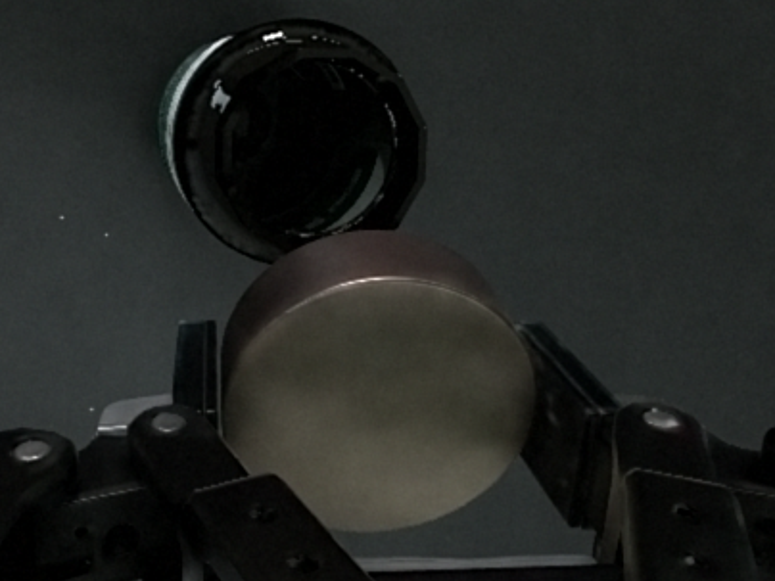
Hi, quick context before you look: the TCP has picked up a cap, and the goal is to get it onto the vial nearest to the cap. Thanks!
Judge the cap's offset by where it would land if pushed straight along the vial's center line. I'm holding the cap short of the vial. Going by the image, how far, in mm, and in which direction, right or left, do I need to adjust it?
1.6 mm, right

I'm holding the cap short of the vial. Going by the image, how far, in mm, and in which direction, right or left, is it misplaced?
1.6 mm, left

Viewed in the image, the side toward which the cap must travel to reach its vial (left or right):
Right

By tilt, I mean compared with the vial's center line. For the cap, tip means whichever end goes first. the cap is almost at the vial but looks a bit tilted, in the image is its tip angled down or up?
its tip is angled up.

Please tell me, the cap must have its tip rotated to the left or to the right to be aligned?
To the left.

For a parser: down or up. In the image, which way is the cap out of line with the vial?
down

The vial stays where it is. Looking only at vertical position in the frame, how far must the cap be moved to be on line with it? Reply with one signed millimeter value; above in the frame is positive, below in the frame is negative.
+35.1 mm
